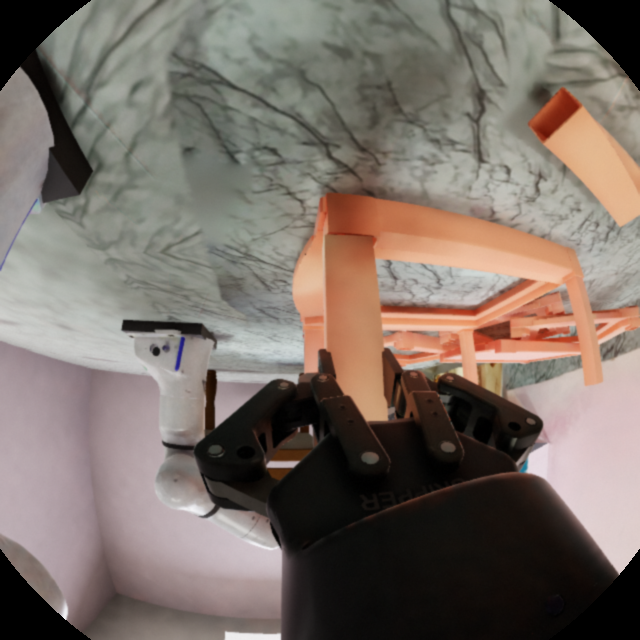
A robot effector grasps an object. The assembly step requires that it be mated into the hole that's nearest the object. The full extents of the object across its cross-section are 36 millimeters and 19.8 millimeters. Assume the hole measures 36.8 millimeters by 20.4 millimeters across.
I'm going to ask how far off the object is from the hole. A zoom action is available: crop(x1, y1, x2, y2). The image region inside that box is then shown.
crop(230, 160, 470, 400)
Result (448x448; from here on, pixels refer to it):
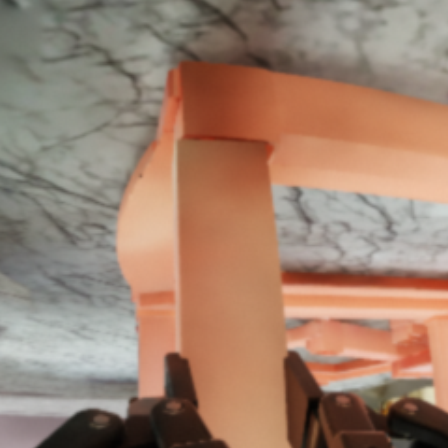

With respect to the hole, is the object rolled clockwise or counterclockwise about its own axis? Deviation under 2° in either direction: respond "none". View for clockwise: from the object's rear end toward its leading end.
Counterclockwise

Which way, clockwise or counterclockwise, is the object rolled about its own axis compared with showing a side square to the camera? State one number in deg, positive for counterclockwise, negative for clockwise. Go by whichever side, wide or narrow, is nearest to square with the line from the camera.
-10

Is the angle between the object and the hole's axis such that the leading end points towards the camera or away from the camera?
Away

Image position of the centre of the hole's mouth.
[226, 154]

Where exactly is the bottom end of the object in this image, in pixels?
[218, 154]

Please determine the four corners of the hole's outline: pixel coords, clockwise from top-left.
[185, 136], [277, 144], [263, 170], [178, 164]

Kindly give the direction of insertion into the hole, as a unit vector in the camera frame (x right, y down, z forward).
[-0.01, -0.96, 0.29]

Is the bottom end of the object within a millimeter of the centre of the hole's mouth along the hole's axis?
Yes

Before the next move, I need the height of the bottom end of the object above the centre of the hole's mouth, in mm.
1.0

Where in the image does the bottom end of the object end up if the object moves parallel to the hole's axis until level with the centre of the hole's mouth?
[218, 152]

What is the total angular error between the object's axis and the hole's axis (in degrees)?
2
